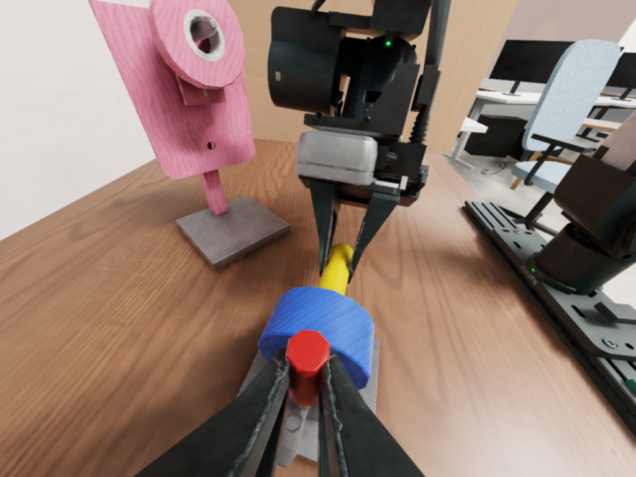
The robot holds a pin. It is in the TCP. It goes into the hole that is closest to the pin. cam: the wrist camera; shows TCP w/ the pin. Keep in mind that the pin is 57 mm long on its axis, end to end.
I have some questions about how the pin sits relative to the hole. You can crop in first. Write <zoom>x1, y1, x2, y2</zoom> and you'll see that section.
<zoom>240, 370, 340, 470</zoom>
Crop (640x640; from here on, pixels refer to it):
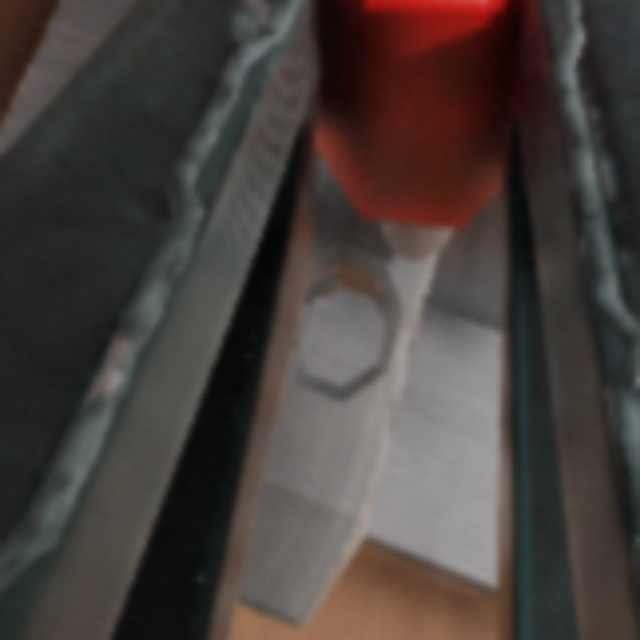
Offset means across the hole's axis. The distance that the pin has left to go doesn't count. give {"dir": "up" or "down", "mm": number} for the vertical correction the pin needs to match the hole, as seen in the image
{"dir": "down", "mm": 4.0}
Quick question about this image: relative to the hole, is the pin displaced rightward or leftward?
It's displaced rightward.
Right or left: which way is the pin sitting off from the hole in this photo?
right
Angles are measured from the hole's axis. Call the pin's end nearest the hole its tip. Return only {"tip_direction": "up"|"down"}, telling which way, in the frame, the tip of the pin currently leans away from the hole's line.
{"tip_direction": "down"}
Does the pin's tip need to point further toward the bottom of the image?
No
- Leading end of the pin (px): [415, 243]
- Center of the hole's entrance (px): [341, 318]
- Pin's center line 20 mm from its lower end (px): [422, 138]
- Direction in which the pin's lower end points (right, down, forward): [-0.06, 0.82, 0.57]
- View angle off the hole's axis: 10 deg
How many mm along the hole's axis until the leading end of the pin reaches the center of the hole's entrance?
Unclear from nearly end-on: probably 0 to 7 mm. A look from the side would settle it.
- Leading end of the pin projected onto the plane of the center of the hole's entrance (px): [415, 254]
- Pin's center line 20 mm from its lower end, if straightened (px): [420, 171]
